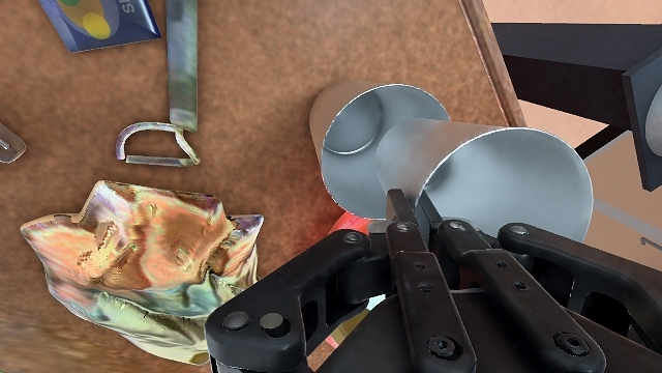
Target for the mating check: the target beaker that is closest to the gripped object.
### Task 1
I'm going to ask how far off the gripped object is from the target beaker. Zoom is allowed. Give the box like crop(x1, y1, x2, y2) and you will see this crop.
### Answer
crop(260, 0, 620, 360)
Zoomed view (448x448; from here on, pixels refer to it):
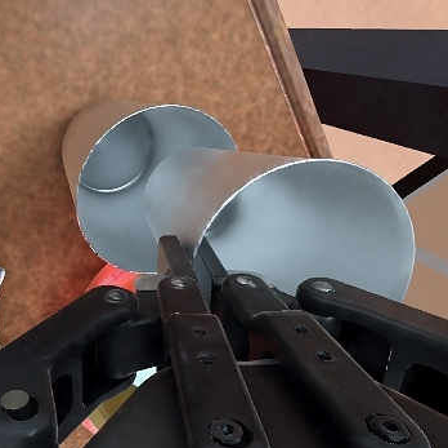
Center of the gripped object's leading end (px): [190, 197]
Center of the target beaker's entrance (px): [162, 195]
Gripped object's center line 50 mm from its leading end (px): [223, 221]
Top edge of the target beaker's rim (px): [168, 106]
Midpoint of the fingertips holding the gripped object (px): [179, 258]
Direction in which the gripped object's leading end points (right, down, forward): [-0.11, -0.30, 0.95]
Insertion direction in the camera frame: [-0.23, -0.40, 0.89]
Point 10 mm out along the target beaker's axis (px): [168, 200]
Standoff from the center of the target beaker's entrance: 2.56 cm
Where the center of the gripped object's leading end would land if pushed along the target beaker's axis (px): [173, 184]
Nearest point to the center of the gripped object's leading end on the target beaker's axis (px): [178, 209]
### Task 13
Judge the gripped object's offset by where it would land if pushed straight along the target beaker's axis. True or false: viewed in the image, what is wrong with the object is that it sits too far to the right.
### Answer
True
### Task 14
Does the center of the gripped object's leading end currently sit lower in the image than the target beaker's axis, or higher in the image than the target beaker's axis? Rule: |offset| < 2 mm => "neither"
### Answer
Higher
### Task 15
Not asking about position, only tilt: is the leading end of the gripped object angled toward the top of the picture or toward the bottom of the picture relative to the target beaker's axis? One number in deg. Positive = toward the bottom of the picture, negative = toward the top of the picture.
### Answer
6
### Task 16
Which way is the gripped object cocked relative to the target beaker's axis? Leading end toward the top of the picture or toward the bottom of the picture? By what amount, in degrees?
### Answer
Down, 6°
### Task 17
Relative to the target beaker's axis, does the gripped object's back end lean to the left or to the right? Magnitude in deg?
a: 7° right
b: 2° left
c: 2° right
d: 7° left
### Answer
d
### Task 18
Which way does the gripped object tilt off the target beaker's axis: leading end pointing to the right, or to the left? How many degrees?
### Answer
Right, 7°
